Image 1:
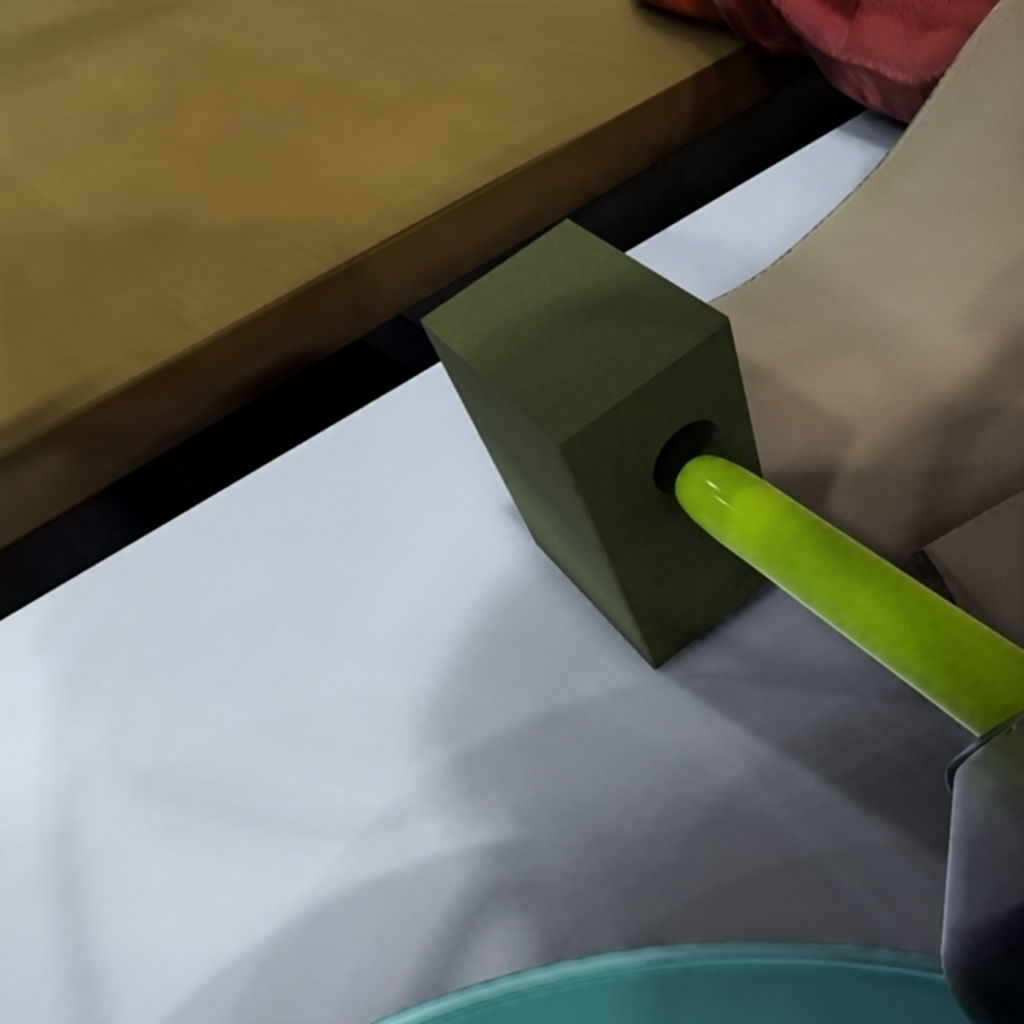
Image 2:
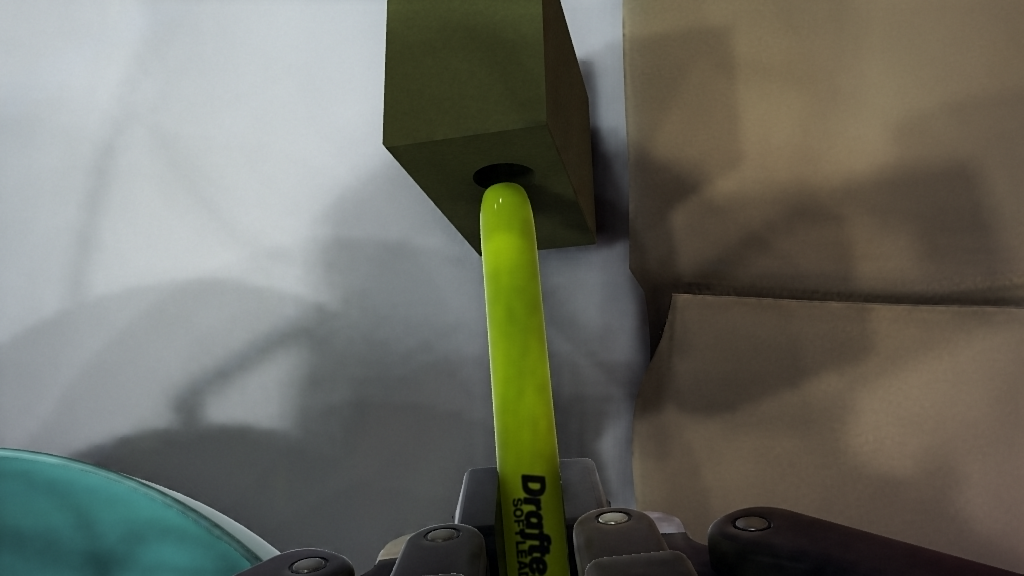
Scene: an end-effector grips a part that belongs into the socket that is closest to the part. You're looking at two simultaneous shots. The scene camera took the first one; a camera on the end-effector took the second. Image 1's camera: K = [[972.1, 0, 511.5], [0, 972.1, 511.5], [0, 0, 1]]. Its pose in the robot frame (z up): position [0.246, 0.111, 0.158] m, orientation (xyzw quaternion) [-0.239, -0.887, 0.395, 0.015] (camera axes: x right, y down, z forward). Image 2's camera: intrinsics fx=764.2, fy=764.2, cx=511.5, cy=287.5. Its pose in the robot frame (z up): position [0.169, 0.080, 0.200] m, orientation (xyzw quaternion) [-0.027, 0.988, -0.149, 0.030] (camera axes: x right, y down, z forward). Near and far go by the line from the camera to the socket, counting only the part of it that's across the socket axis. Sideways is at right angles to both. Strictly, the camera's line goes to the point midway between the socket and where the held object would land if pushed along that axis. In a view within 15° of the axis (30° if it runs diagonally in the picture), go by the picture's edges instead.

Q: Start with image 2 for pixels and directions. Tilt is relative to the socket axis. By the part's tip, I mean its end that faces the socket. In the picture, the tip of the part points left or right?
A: left

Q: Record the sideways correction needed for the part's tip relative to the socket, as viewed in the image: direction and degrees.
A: Right, 4°

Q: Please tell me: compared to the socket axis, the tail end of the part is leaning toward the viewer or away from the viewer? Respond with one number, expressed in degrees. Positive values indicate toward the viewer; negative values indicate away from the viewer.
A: 1

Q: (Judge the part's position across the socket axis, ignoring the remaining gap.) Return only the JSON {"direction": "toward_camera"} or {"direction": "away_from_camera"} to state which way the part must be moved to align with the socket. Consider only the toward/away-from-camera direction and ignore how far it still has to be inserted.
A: {"direction": "toward_camera"}

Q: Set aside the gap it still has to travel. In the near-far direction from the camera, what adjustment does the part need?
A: Move it nearer the camera.
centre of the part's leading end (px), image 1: [691, 476]
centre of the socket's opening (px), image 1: [687, 457]
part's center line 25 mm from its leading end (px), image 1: [807, 557]
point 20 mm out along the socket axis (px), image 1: [772, 524]
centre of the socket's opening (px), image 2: [505, 177]
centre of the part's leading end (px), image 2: [504, 189]
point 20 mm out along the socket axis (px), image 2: [506, 265]
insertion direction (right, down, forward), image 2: [-0.02, -0.95, 0.30]
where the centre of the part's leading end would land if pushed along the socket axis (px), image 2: [503, 183]
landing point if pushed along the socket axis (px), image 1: [686, 472]
